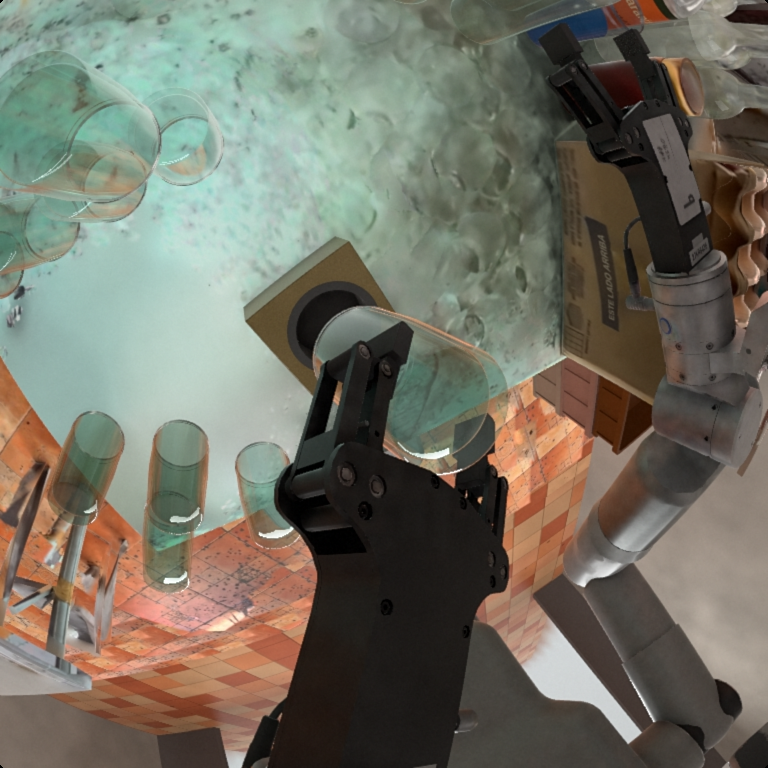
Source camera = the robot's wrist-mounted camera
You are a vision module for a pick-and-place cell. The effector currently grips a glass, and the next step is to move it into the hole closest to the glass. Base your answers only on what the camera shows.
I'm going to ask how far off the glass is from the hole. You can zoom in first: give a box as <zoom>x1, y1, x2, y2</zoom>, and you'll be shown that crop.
<zoom>240, 230, 600, 590</zoom>
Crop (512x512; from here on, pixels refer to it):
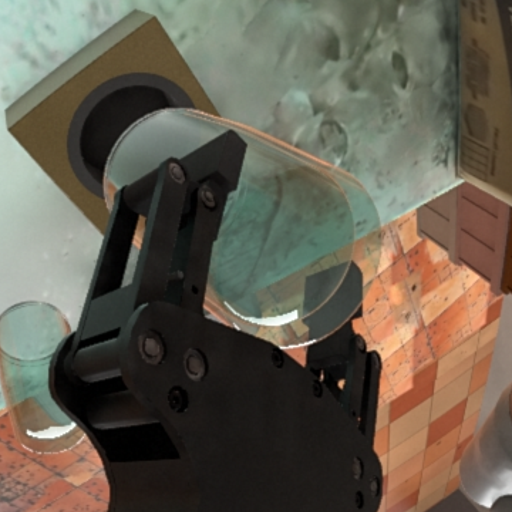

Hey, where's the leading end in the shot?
(174, 180)

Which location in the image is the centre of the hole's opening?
(135, 140)

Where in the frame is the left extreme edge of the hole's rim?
(80, 149)

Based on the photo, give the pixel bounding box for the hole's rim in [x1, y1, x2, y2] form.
[79, 85, 188, 192]

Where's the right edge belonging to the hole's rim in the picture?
(189, 133)

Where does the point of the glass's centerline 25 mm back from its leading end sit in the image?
(194, 192)

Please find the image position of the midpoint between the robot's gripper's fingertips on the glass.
(280, 226)

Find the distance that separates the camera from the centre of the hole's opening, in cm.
33.3 cm

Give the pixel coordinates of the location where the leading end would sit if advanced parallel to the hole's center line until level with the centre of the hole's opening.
(121, 118)

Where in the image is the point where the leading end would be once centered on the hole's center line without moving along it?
(192, 208)

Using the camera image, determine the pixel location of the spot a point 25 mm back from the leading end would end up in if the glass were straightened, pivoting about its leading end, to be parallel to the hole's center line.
(194, 204)

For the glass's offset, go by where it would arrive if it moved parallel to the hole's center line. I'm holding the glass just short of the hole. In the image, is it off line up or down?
up

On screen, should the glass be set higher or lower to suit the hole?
lower

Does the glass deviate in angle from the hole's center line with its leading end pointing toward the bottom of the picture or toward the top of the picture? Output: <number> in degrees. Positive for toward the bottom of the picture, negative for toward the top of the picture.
11

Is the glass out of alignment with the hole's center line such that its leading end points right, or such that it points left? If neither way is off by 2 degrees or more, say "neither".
neither
